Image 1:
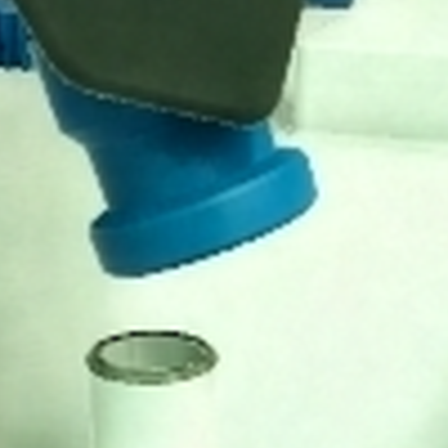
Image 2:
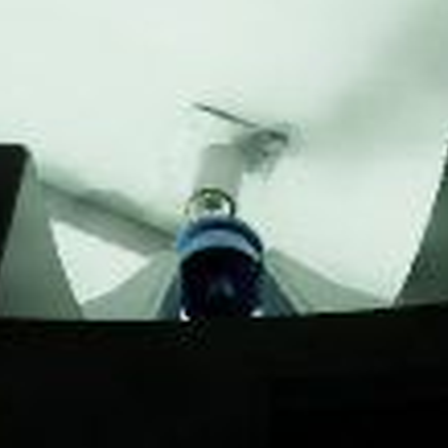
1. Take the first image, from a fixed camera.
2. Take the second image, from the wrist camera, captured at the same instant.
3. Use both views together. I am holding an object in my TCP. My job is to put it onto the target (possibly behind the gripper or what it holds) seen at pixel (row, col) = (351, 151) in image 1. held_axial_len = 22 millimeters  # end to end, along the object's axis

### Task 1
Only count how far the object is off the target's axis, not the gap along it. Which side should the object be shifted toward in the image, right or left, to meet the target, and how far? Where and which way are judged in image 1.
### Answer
Left, 3.9 mm
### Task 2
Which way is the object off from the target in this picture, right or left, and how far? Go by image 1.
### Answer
Right, 3.9 mm
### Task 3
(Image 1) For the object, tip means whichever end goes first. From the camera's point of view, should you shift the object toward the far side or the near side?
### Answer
The near side
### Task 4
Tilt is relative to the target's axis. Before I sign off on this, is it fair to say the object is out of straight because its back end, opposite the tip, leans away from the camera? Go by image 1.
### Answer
Yes
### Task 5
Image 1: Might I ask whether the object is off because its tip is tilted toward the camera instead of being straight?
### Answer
Yes
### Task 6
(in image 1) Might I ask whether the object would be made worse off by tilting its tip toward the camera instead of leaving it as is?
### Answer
Yes
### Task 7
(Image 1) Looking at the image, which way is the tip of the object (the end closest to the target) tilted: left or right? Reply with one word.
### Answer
right
